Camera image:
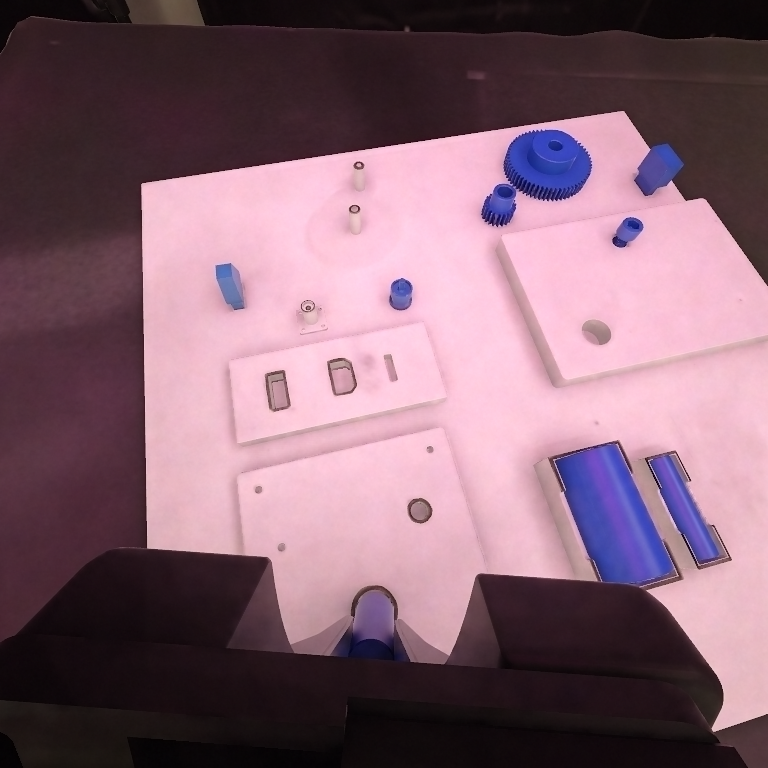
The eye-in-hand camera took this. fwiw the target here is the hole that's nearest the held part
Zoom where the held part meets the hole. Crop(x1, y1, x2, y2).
crop(330, 550, 460, 680)
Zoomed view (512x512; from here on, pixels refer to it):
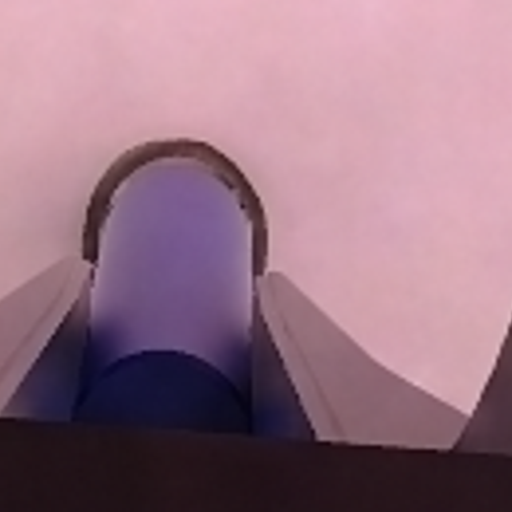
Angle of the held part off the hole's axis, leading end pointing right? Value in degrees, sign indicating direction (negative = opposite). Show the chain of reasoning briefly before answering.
Leading end at (176, 243)
30 mm back along its center line: (168, 361)
If it were straight, that would be at (175, 296)
The difference has a component of 6.9 px left
At about 11.06 px/mm, that's 6.9 / 11.06 = 0.6 mm
Its tail end leans asin(0.6 / 30) = 1° that way, so its leading end points right
=> 1
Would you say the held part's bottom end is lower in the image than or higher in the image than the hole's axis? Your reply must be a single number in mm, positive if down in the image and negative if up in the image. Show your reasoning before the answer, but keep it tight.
Leading end at (176, 243), hole at (175, 242)
Gap along the axis ≈ 12.6 mm
Pushed straight in, it lands at (176, 226)
Its miss has a component of 16.2 px up in the image
Scale that way ≈ 9.83 px/mm
Offset = 16.2 / 9.83 = 1.6 mm
=> -1.6
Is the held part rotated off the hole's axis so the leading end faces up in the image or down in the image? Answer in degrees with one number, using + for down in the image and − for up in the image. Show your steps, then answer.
Leading end at (176, 243)
30 mm back along its center line: (168, 361)
If it were straight, that would be at (175, 296)
The difference has a component of 66.6 px down in the image
At about 12.86 px/mm, that's 66.6 / 12.86 = 5.2 mm
Its tail end leans asin(5.2 / 30) = 10° that way, so its leading end points up in the image
=> -10
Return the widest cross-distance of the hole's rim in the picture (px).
175
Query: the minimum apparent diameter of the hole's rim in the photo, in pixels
151
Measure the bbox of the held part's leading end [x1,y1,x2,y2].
[103, 164, 249, 324]
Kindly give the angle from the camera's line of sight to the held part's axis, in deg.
18
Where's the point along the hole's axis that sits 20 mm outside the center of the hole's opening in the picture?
(175, 273)
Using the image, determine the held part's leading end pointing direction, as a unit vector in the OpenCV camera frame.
[0.00, 0.21, 0.98]
